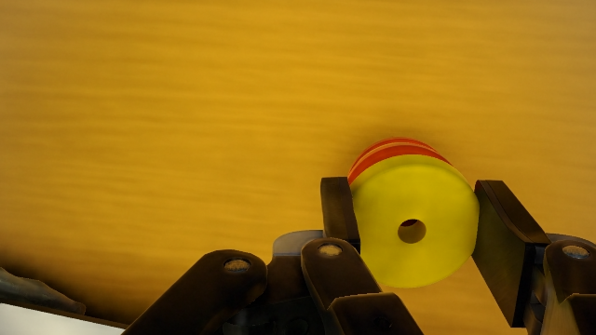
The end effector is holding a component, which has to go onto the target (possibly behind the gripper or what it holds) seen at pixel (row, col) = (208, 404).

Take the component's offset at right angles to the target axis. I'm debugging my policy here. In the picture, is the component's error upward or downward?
Upward

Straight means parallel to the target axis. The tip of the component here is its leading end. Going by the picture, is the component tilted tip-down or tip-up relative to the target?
tip-up

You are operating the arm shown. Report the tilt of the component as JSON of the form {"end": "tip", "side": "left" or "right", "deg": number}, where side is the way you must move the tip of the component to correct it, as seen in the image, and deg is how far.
{"end": "tip", "side": "right", "deg": 5.3}

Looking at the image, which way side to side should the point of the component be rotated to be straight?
Right

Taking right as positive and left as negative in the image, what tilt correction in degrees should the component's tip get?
5.3°

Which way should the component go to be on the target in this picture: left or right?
right

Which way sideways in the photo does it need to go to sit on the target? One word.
right
